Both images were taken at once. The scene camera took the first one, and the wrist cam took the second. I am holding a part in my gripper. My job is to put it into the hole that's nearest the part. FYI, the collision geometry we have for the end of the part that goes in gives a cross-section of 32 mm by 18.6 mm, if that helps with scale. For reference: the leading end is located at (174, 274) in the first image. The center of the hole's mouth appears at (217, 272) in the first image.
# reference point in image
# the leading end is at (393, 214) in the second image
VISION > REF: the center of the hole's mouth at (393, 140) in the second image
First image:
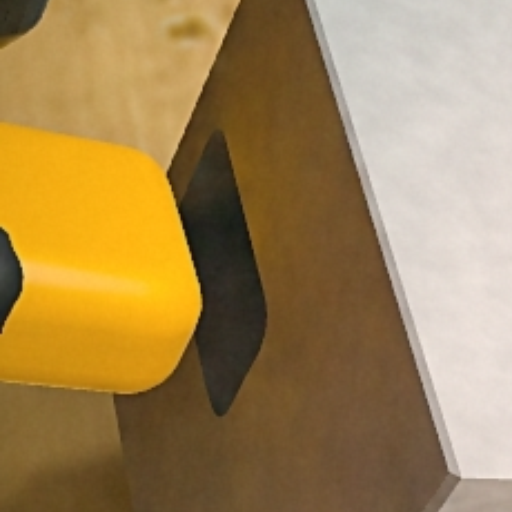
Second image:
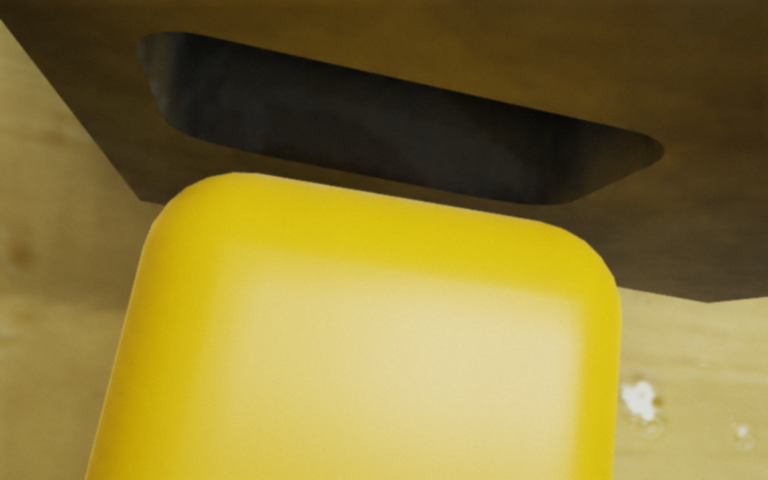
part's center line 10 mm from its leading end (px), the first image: (87, 261)
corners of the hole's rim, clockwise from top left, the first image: (219, 114), (272, 326), (215, 434), (170, 225)
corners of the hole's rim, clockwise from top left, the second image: (122, 17), (694, 144), (551, 212), (170, 137)
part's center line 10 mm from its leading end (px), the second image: (371, 357)
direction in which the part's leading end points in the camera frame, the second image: [0.15, -0.96, 0.25]
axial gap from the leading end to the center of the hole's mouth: 5.2 mm
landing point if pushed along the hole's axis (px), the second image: (403, 143)
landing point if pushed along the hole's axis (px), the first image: (218, 278)
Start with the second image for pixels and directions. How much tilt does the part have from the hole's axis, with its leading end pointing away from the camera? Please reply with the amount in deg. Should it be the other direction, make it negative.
3
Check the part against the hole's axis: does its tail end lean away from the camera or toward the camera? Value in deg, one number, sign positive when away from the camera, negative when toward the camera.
-3
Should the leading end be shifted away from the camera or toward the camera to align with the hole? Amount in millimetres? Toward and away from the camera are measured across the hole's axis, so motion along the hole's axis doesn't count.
toward, 0.4 mm
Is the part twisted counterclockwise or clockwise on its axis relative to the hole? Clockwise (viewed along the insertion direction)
counterclockwise
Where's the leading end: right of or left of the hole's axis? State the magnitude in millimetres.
right, 0.8 mm
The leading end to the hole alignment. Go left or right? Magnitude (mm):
left, 0.8 mm
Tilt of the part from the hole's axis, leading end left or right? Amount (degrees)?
0°
